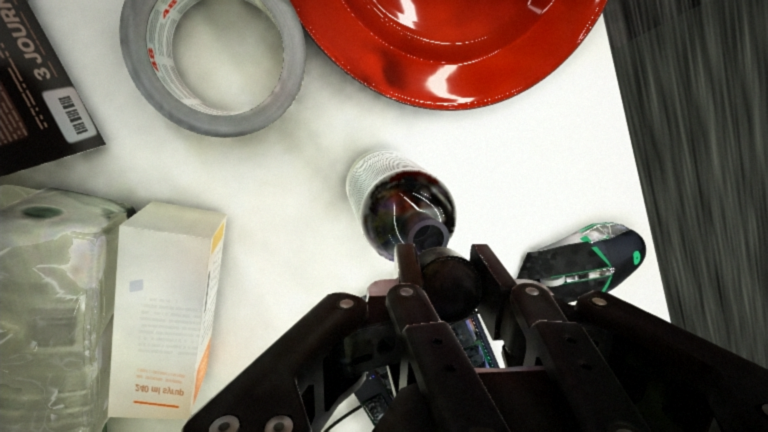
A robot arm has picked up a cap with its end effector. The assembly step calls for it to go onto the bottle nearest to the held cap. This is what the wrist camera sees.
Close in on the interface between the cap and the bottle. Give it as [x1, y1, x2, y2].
[370, 170, 520, 320]
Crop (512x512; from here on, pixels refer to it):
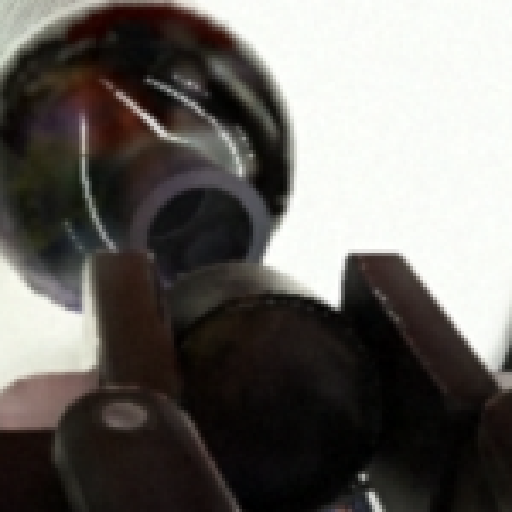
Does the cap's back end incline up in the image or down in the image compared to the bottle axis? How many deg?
up, 12°
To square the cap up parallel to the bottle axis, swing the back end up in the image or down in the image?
down
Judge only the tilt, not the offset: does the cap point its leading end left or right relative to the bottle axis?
right
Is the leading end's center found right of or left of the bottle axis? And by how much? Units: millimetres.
left, 7.2 mm
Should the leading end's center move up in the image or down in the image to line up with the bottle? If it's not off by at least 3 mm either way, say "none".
none
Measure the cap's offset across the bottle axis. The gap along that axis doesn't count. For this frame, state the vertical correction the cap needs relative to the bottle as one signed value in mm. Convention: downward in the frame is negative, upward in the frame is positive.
+2.2 mm
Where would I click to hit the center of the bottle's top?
(199, 238)
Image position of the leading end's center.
(234, 366)
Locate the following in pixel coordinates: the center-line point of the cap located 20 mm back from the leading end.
(270, 411)
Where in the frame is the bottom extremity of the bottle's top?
(197, 306)
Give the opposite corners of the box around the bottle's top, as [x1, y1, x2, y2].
[128, 168, 270, 305]
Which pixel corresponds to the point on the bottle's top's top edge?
(202, 167)
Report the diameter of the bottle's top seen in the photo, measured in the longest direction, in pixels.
147 px
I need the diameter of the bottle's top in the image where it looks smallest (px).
131 px
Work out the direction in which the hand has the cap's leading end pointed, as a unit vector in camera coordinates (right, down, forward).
[-0.06, -0.09, 0.99]
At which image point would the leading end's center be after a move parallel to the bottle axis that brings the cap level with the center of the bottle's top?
(153, 255)
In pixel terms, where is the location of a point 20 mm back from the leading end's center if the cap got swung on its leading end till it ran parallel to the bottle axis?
(292, 446)
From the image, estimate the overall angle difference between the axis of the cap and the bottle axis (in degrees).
14°
